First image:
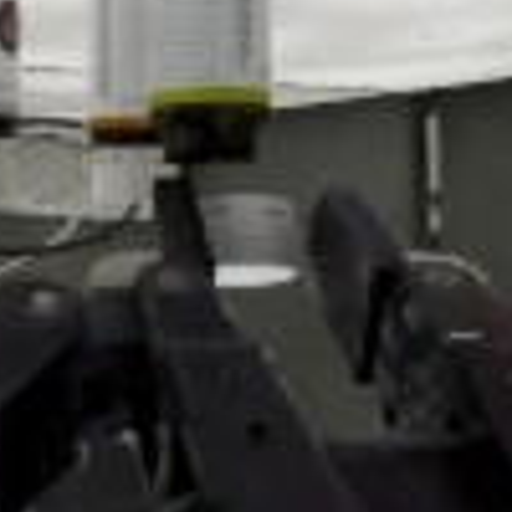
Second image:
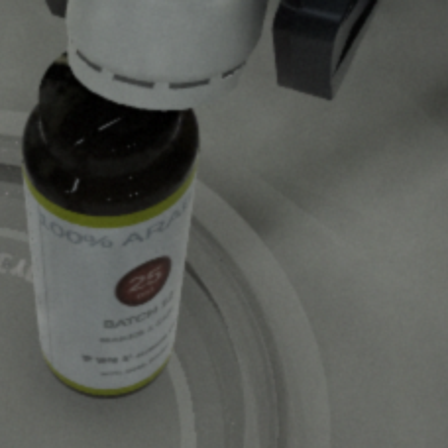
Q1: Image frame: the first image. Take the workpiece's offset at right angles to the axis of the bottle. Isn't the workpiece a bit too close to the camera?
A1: No

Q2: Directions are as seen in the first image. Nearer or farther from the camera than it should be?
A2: farther

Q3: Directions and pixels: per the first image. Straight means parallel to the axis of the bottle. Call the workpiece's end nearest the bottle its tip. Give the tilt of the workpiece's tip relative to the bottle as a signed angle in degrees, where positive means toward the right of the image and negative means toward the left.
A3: -2°

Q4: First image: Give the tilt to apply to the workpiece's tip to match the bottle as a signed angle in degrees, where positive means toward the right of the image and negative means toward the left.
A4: +2°

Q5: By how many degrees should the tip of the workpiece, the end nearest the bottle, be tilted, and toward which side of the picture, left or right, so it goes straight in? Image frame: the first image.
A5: 2° to the right

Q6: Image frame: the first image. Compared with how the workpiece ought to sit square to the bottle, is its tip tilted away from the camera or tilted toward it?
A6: Away from the camera

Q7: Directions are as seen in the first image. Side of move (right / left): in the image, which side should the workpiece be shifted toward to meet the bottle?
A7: Left
